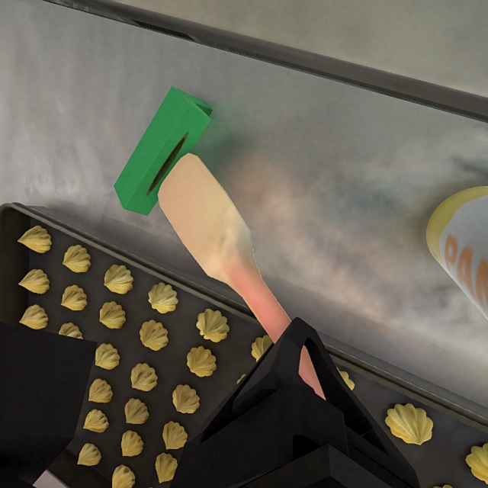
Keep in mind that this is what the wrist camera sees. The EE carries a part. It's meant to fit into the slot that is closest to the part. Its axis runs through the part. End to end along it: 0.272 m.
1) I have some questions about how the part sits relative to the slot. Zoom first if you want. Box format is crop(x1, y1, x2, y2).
crop(80, 120, 330, 370)
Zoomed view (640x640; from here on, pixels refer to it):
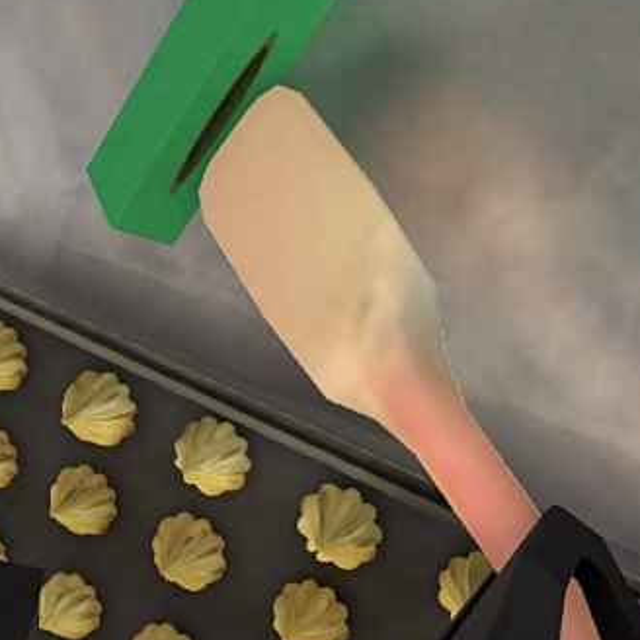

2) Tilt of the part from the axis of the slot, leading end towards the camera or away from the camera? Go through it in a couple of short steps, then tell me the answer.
Leading end at (232, 133)
50 mm back along its center line: (313, 250)
If it were straight, that would be at (299, 233)
The difference has a component of 24.0 px away from the camera
At about 2.63 px/mm, that's 24.0 / 2.63 = 9.1 mm
Its tail end leans asin(9.1 / 50) = 10° that way, so its leading end points towards the camera
Answer: Towards

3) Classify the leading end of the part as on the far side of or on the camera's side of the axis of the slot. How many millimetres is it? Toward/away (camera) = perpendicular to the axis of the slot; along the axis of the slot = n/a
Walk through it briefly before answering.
Leading end at (232, 133), slot at (221, 117)
Gap along the axis ≈ 3.9 mm
Pushed straight in, it lands at (227, 126)
Its miss has a component of 11.6 px away from the camera
Scale that way ≈ 2.88 px/mm
Offset = 11.6 / 2.88 = 4.0 mm
Answer: 4.0 mm to the far side

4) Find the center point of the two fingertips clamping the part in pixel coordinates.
(550, 550)

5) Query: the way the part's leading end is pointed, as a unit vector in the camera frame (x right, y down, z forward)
[-0.54, -0.74, 0.40]
